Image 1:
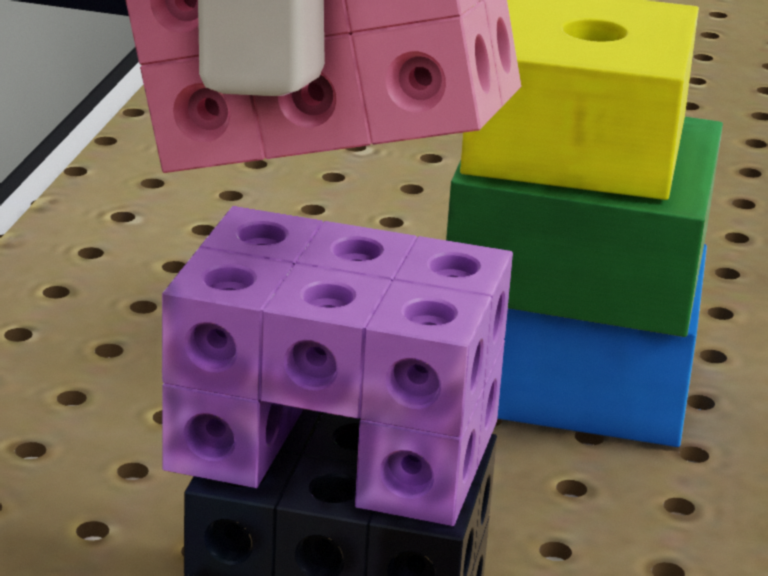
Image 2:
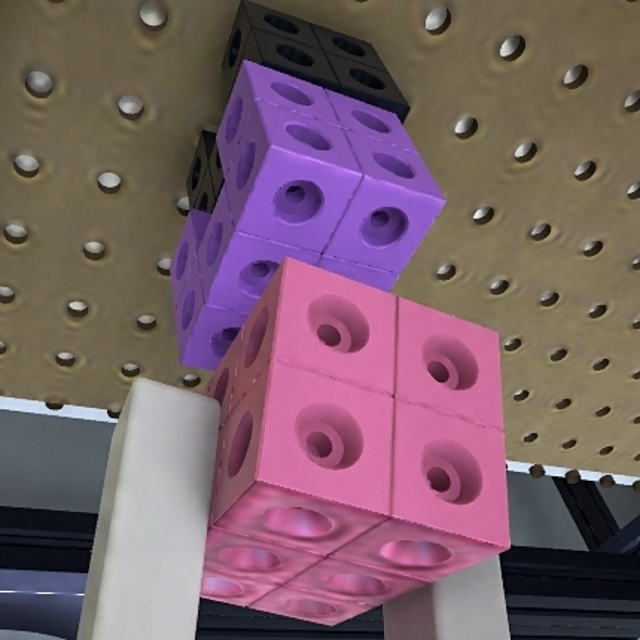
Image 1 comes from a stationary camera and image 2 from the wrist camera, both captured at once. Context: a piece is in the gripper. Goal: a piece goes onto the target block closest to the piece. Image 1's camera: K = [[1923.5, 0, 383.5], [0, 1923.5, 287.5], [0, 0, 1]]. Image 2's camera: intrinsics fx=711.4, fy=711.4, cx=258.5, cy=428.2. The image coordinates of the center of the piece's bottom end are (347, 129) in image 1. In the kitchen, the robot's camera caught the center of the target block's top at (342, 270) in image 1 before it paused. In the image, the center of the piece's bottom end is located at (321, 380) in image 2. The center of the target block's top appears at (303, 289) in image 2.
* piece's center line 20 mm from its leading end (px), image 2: (312, 468)
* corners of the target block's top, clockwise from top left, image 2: (269, 143), (449, 200), (327, 393), (177, 366)
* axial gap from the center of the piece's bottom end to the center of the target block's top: 28.8 mm
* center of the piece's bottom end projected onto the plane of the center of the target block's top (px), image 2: (295, 291)
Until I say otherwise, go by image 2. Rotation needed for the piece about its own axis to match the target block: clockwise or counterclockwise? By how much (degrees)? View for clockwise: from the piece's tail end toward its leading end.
1.3 degrees clockwise
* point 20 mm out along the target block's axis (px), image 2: (320, 348)
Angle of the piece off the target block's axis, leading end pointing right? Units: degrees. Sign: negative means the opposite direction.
17.5
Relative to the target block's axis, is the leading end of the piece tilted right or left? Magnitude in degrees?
17.5 degrees right
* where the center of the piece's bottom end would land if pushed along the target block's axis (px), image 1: (340, 266)
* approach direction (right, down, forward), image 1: [-0.05, 0.88, 0.46]
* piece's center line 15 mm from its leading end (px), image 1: (332, 50)
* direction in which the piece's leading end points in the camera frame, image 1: [0.18, 0.95, 0.24]
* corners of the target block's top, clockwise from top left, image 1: (230, 203), (515, 250), (470, 346), (159, 292)
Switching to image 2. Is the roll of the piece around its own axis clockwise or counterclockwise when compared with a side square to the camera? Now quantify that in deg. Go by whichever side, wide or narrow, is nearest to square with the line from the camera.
22.1 degrees clockwise
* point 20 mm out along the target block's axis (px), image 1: (347, 176)
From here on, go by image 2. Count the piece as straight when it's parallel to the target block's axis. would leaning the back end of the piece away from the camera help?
no
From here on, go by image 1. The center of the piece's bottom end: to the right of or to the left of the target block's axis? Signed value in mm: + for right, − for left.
-0.5
